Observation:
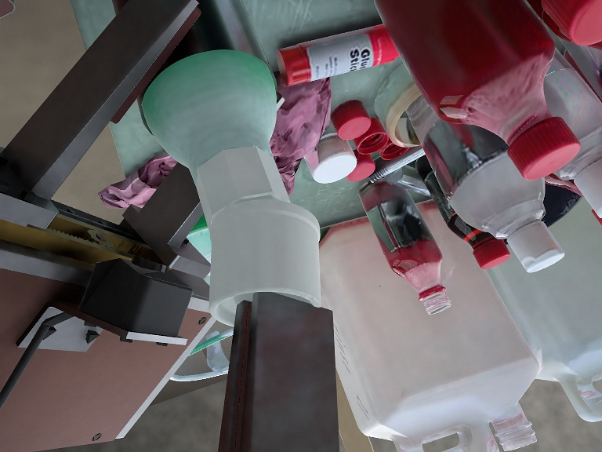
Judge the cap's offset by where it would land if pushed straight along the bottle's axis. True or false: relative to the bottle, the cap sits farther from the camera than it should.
False
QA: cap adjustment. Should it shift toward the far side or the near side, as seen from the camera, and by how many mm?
Far side, 4 mm
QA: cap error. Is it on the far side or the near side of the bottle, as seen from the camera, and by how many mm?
Near side, 4 mm
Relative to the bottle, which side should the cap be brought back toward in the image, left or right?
Left
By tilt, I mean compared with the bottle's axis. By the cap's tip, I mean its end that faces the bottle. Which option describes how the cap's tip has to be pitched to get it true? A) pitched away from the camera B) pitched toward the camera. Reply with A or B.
B
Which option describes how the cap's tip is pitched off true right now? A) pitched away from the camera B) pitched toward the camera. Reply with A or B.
A
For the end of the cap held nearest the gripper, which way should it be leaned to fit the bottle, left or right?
right
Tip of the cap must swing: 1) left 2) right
1
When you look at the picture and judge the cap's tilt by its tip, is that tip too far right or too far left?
The tip is too far right.
